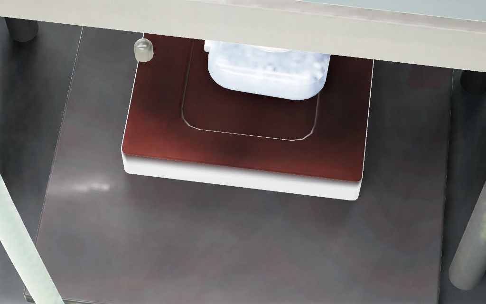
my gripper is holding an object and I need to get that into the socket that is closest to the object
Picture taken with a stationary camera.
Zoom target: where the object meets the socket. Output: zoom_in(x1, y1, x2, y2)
zoom_in(110, 0, 400, 290)
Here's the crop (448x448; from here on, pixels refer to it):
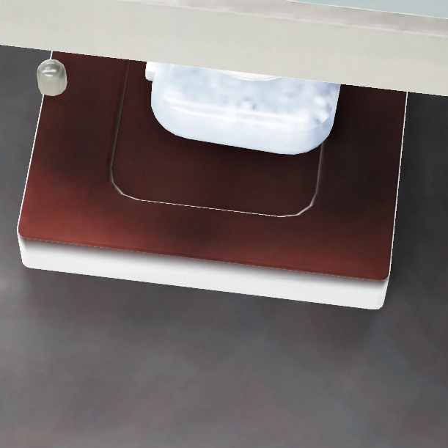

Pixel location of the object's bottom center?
(251, 76)

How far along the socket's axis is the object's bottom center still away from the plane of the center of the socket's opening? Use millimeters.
9 mm

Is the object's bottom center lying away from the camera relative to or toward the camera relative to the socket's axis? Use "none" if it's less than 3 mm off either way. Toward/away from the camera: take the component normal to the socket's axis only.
none

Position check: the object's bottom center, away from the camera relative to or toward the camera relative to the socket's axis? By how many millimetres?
Away, 2 mm

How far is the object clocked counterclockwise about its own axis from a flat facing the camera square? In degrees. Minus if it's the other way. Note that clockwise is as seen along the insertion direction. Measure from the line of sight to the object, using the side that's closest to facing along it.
-5.8

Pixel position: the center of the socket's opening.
(223, 105)

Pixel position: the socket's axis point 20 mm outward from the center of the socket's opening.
(225, 56)

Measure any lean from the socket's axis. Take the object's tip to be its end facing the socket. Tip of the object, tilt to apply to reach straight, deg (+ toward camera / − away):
-13.5°

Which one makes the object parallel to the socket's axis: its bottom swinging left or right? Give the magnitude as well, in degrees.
Right, 1.7°

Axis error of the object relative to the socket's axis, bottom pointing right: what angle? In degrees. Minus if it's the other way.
-1.7

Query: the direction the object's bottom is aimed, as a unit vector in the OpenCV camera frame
[-0.05, 0.64, 0.76]

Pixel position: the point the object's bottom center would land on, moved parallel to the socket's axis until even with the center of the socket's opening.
(250, 96)
